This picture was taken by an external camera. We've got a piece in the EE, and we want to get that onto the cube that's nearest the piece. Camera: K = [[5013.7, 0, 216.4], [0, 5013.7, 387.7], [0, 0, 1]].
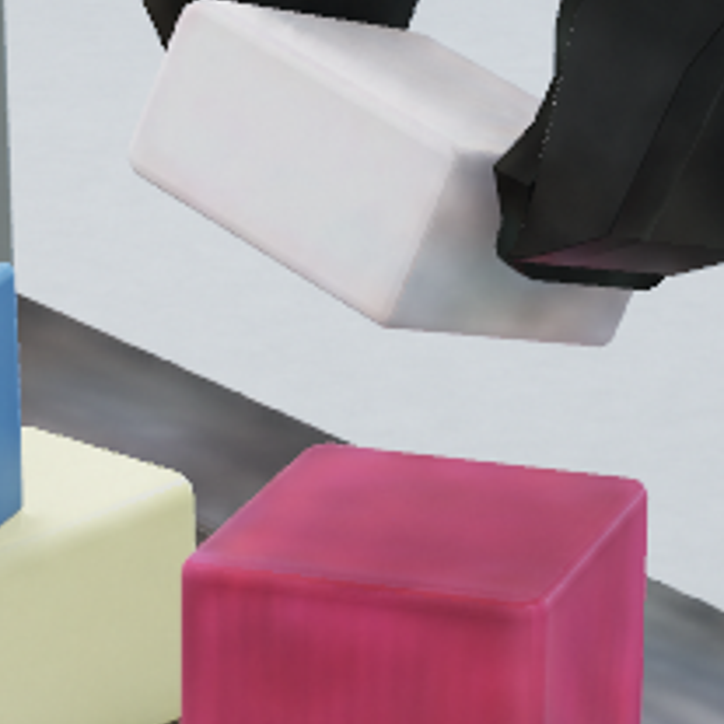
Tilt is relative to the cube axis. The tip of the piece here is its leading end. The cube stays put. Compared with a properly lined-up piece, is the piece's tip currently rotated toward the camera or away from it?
The tip is rotated 4° toward the camera.
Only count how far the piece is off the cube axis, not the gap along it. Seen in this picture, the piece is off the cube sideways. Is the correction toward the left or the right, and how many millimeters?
Toward the right, 3.9 mm
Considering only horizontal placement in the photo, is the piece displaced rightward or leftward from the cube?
It's displaced leftward.
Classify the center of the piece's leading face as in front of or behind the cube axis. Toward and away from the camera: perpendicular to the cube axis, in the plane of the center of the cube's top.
behind
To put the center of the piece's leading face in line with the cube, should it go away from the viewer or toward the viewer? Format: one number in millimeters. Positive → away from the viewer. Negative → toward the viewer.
-2.9
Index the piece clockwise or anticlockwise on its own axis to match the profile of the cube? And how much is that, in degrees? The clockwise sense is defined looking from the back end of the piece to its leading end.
23° anticlockwise
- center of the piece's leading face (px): (365,260)
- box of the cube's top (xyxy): [172, 433, 652, 605]
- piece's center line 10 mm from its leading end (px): (412,144)
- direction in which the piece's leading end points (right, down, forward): [-0.36, 0.90, 0.25]
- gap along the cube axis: 20.4 mm
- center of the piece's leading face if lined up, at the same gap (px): (415,271)
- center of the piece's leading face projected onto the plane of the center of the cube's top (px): (367,503)
